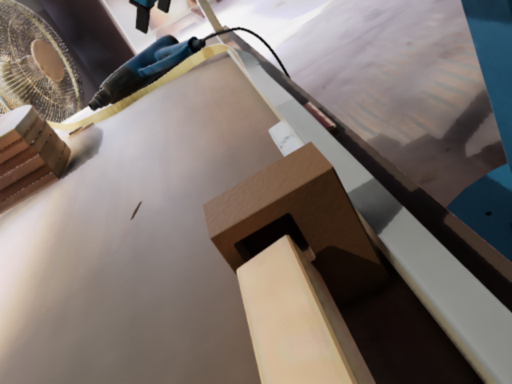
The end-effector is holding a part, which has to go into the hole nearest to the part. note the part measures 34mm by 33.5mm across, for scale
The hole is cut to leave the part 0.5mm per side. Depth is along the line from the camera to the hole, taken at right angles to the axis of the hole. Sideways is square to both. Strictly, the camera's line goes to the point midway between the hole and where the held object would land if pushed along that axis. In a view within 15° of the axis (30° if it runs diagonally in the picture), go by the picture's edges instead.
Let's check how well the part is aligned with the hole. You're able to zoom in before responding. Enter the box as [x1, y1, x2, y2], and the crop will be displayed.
[180, 94, 470, 384]
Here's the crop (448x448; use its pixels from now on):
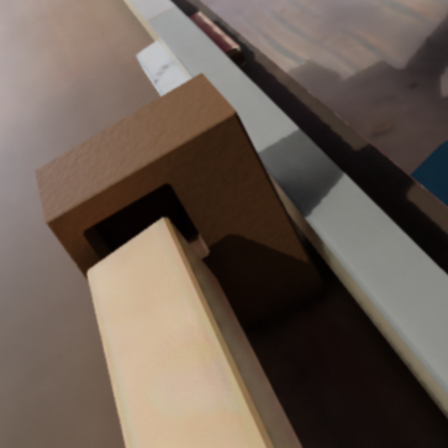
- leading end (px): [152, 275]
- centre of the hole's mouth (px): [147, 243]
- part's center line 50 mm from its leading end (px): [188, 371]
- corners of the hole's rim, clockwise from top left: [81, 232], [168, 181], [211, 253], [128, 300]
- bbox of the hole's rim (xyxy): [81, 181, 211, 300]
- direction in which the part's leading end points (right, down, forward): [-0.16, -0.40, 0.90]
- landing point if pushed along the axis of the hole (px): [146, 260]
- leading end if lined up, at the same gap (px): [154, 257]
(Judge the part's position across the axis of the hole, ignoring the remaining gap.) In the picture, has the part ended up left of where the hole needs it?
Yes
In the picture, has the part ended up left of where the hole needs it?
Yes
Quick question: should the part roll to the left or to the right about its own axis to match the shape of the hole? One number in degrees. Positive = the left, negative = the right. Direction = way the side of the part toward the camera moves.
-7
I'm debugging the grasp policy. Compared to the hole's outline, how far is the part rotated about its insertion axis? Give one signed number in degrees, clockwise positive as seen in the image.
-7°
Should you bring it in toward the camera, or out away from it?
In toward the camera
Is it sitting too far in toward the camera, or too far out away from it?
Too far out away from it
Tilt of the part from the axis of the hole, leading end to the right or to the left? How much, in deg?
right, 1°
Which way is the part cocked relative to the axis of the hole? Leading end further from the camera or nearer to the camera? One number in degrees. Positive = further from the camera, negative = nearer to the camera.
2
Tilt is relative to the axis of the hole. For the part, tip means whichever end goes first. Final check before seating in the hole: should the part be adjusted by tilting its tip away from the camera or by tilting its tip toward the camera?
It should be adjusted by tilting its tip 2° toward the camera.
